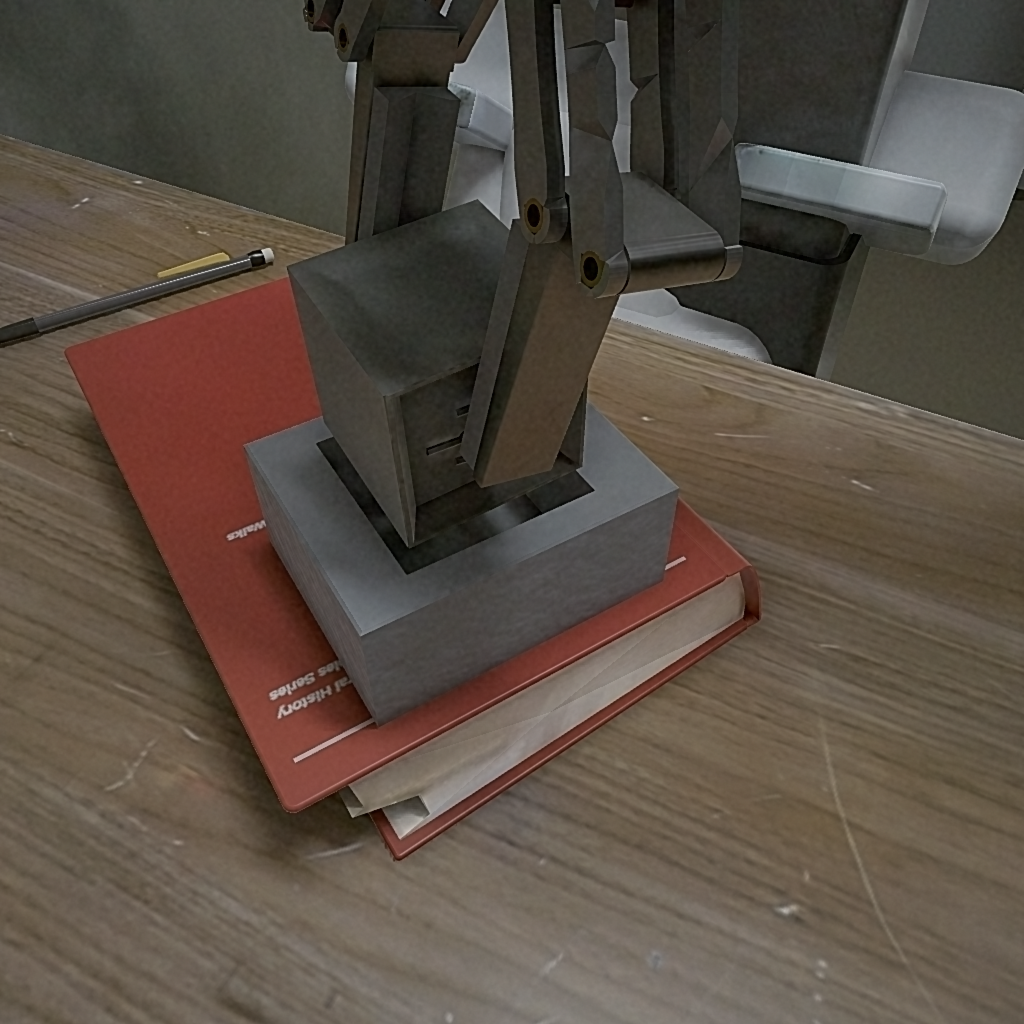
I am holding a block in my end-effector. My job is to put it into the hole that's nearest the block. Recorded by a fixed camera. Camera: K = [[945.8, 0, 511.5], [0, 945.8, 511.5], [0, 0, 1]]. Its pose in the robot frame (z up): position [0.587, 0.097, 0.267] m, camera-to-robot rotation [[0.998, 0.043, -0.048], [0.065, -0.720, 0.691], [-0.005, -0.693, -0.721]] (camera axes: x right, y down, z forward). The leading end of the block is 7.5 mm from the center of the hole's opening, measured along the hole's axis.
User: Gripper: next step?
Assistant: Swing the block's tail end 5 degrees further from the camera, pivoting on its lower end. Then guide it straight in.

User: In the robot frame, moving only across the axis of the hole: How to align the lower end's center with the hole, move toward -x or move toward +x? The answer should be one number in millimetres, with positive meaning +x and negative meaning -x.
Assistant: +0.1

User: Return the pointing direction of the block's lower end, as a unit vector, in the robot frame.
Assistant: [0.01, 0.08, -1.00]

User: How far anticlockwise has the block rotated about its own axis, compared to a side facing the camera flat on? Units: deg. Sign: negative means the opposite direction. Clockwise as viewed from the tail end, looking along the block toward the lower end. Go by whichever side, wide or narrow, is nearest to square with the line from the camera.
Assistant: +25

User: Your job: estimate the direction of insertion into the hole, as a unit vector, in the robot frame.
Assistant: [0.00, 0.00, -1.00]
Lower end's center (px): (450,443)
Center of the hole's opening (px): (451,466)
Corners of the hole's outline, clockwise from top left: (315,443), (488,377), (595,490), (406,575)
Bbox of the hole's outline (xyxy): [315, 377, 595, 575]
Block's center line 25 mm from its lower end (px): (444,378)
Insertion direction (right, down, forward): [0.00, 0.69, 0.72]
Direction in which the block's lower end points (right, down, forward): [0.02, 0.63, 0.78]
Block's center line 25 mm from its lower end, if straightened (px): (445,373)
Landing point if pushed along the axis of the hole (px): (451,463)
